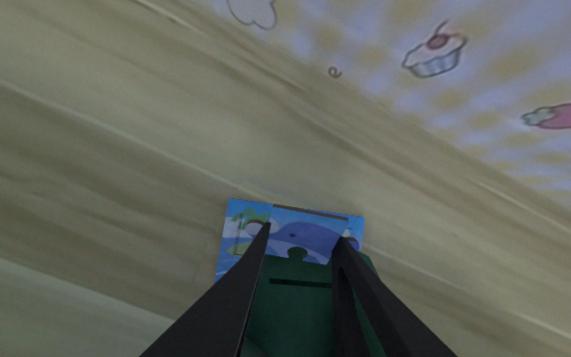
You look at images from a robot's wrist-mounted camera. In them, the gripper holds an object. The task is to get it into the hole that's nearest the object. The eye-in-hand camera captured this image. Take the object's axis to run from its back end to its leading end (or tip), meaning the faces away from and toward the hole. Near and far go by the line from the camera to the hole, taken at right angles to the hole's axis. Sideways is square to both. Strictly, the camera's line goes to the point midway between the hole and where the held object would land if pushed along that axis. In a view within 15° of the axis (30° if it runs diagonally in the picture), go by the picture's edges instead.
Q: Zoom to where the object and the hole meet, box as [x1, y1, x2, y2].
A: [180, 117, 420, 357]
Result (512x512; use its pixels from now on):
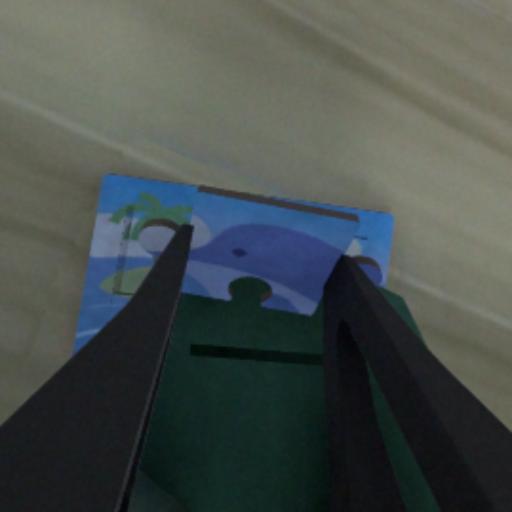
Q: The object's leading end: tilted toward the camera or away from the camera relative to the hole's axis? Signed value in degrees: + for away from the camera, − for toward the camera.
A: 4.3
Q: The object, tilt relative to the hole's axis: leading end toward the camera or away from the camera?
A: Away
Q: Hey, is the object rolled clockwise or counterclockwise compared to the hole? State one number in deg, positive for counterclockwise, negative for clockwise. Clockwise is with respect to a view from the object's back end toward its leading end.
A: -6.2
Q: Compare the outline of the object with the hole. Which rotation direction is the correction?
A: Counterclockwise
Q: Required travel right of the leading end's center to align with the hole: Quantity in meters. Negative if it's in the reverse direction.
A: 0.021
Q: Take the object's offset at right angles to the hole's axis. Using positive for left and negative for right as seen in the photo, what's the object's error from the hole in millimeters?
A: +21 mm
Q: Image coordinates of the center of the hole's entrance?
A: (301, 358)
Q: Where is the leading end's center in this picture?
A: (245, 299)
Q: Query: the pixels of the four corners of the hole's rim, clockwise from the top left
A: (189, 343), (402, 361), (406, 372), (189, 355)
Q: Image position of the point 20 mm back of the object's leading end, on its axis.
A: (260, 255)
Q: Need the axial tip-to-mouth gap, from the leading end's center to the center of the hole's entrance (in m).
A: 0.011 m
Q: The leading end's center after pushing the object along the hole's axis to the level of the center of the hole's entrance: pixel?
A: (236, 322)
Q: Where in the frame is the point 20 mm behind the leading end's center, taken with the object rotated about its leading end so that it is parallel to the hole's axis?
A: (262, 252)
